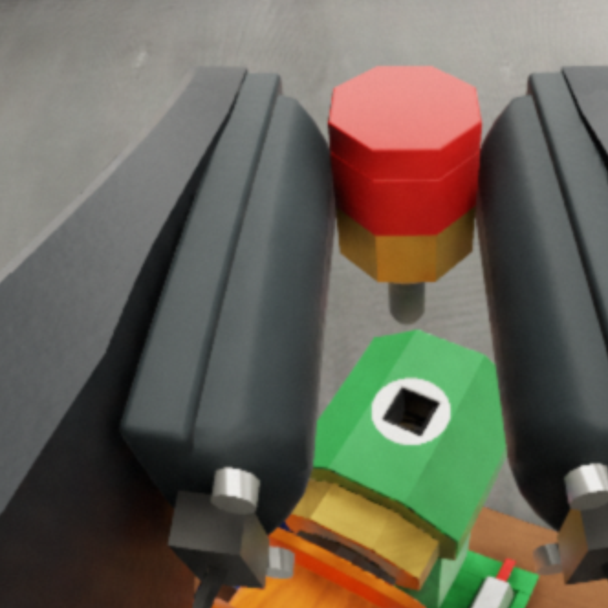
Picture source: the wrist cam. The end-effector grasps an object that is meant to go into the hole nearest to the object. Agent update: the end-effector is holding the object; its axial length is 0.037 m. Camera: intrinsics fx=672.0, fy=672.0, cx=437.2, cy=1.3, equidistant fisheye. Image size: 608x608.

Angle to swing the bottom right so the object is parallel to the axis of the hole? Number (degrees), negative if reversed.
1

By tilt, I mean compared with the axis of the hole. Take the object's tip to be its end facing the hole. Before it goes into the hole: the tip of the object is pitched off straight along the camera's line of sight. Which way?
Toward the lens

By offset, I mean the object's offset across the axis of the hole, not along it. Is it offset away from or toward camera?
Away

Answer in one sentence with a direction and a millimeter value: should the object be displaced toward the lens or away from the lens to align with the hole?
It should be displaced 2.9 mm toward the lens.
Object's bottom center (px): (407, 316)
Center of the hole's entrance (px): (411, 410)
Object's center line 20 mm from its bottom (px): (405, 217)
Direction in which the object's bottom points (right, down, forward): [-0.02, 0.90, 0.43]
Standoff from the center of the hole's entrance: 24.6 mm
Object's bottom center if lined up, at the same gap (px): (407, 332)
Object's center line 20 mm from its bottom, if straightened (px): (403, 222)
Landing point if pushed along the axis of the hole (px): (410, 396)
